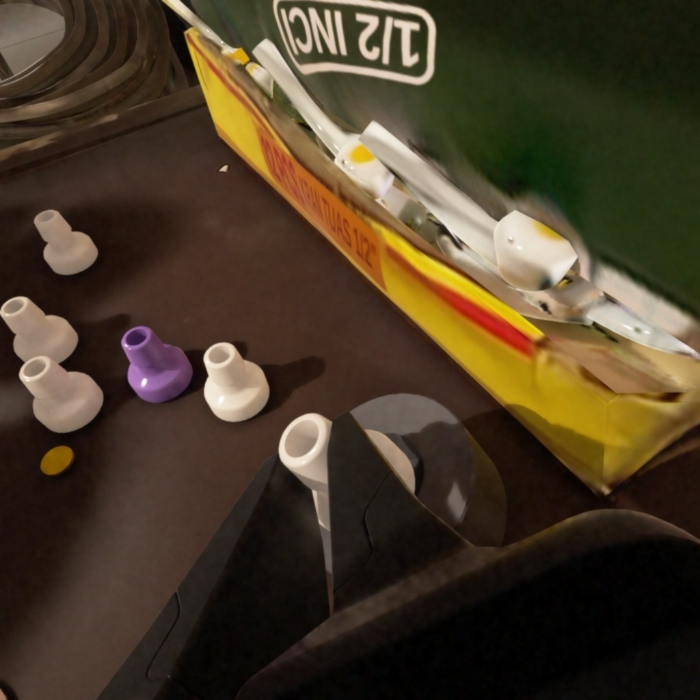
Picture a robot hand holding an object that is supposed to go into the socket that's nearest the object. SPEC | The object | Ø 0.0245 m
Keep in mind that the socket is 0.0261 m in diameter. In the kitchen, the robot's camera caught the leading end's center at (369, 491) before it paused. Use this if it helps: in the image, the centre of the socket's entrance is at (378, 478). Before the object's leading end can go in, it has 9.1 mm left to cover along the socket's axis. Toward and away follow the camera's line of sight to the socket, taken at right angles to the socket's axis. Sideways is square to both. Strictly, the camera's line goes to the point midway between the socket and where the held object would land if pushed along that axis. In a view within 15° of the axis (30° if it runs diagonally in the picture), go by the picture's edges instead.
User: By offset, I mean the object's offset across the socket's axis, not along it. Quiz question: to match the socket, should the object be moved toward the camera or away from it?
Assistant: Away from it
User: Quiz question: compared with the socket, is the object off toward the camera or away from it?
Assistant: Toward it
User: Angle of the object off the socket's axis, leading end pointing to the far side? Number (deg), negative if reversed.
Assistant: 1
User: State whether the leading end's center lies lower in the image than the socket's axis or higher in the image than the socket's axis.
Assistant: lower
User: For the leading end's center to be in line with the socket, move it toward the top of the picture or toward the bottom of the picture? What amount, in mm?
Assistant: up, 4.0 mm
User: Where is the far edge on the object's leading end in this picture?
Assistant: (338, 466)
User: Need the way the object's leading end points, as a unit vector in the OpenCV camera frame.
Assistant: [0.51, 0.56, 0.65]
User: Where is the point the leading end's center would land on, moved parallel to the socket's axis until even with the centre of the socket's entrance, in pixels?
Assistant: (387, 505)
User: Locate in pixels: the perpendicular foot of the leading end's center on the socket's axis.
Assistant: (360, 463)
